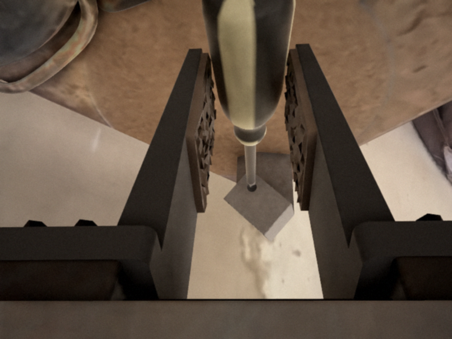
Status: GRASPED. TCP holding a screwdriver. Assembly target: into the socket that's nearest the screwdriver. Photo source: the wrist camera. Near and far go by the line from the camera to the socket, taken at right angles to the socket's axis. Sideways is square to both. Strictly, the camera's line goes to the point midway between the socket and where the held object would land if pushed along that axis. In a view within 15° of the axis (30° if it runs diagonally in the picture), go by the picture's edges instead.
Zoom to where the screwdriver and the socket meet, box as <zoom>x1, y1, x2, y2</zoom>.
<zoom>210, 140, 310, 240</zoom>
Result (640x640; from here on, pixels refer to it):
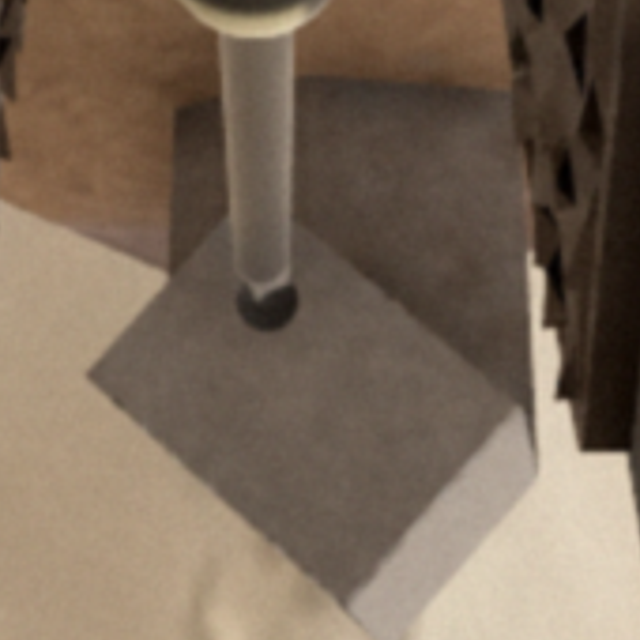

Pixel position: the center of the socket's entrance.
(267, 301)

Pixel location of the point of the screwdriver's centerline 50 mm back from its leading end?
(259, 147)

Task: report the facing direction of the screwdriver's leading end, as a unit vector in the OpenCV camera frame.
[0.07, 0.27, 0.96]

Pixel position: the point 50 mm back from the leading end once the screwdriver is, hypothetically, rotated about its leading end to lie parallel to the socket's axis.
(178, 152)

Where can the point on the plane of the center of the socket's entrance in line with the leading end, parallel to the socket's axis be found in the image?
(271, 304)

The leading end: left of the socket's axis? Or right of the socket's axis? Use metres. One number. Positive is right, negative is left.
0.000

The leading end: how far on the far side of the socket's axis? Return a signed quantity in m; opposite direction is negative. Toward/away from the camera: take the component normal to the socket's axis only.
-0.001

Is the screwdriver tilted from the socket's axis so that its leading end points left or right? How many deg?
left, 7°
